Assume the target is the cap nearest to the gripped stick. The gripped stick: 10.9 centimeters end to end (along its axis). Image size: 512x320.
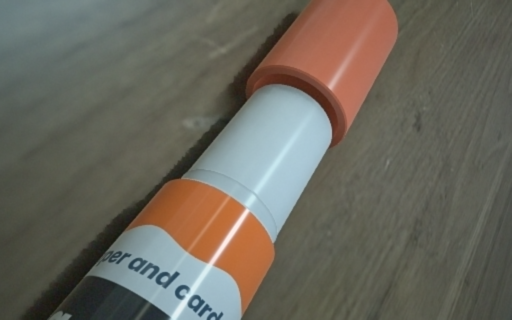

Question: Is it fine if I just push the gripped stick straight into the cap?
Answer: Not yet. Swing the gripped stick's rear end 7° farther from the camera, pivoting on its leading end. Shift the gripped stick 0.0017 m closer to the camera. Then guide it straight in.
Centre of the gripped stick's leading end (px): (289,122)
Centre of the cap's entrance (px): (293,112)
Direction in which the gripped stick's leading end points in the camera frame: [0.46, -0.65, 0.61]
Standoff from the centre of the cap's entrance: 0.0019 m
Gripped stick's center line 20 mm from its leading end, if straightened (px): (245,189)
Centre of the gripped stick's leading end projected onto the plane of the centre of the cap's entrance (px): (292,117)
